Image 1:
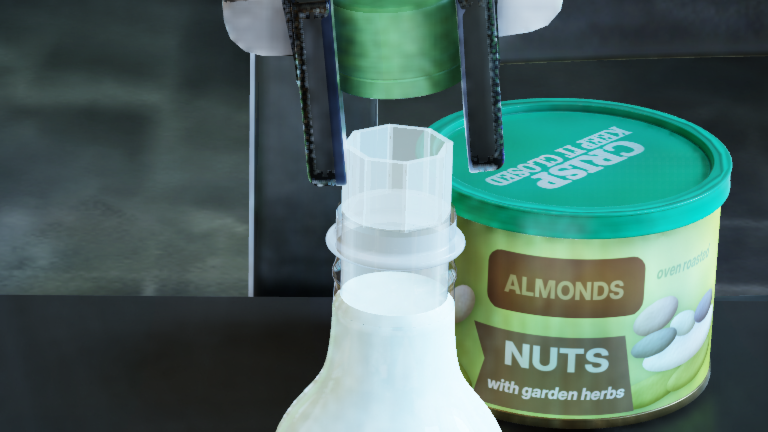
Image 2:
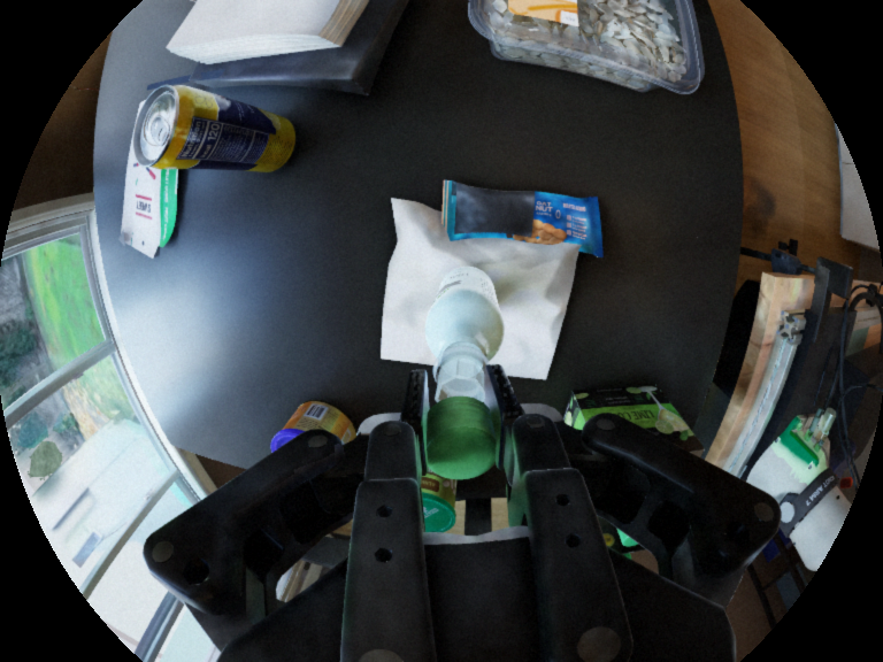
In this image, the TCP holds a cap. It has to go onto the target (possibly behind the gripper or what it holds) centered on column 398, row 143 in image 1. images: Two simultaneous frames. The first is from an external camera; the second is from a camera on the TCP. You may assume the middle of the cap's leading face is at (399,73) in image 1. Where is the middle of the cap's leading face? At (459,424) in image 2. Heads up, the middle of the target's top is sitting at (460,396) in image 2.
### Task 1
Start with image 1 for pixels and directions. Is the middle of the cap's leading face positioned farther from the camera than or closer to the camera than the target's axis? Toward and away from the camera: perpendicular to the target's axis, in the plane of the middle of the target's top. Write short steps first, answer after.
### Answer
Image 1: leading end at (399,73), target at (398,143)
Image 2: leading end at (459,424), target at (460,396)
Let g be the gap along the axis, d the offset away from image 1's camera, and s the offset to the right in image 1
s ≈ -0.1 mm
In image 1 it looks 13.1 mm out along the axis: 0.93 g + 0.36 d = 13.1
In image 2 it looks 10.4 mm out along the axis: 0.57 g + 0.82 d + 0.04 s = 10.4
Solving: g = 12.6 mm, d = 4.0 mm
=> farther
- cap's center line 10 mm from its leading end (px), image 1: (395,23)
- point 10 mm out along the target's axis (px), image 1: (399,93)
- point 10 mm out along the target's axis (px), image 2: (459,412)
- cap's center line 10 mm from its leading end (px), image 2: (460,442)
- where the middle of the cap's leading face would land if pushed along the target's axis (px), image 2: (460,404)
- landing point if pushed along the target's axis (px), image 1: (397,136)
